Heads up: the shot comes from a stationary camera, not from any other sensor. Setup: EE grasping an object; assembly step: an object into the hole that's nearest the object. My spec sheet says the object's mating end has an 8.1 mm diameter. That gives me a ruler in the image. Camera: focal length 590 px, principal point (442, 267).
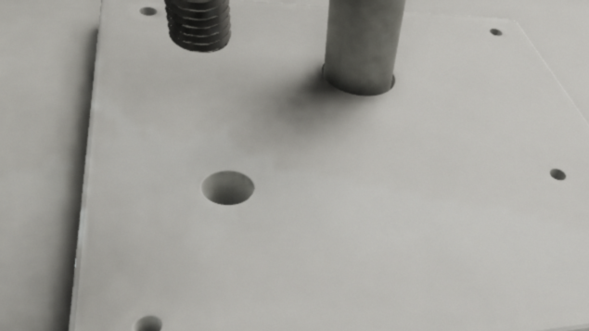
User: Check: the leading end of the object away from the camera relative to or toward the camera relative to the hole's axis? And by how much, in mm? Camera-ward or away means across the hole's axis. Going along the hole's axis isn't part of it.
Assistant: 0.9 mm toward

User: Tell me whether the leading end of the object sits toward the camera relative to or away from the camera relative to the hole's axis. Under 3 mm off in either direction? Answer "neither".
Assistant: neither

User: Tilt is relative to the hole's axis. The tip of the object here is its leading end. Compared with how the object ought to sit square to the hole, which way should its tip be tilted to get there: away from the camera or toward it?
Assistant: Toward it

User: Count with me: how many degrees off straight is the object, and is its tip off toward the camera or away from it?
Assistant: 7 degrees, away from the camera.

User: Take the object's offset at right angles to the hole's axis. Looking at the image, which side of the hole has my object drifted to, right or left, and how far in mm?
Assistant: Left, 2.3 mm

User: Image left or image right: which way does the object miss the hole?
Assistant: Image left

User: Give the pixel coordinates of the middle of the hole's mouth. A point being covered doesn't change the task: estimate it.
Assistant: (228, 187)

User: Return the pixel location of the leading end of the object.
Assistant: (200, 36)

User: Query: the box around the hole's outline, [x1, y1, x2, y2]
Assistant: [201, 170, 253, 204]

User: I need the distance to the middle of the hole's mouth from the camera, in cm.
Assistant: 11.5 cm

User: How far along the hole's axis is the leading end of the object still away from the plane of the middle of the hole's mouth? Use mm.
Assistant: 29.8 mm

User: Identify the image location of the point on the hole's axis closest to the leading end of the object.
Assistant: (217, 34)

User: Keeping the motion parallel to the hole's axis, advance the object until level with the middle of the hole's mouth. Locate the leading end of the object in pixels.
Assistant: (214, 190)
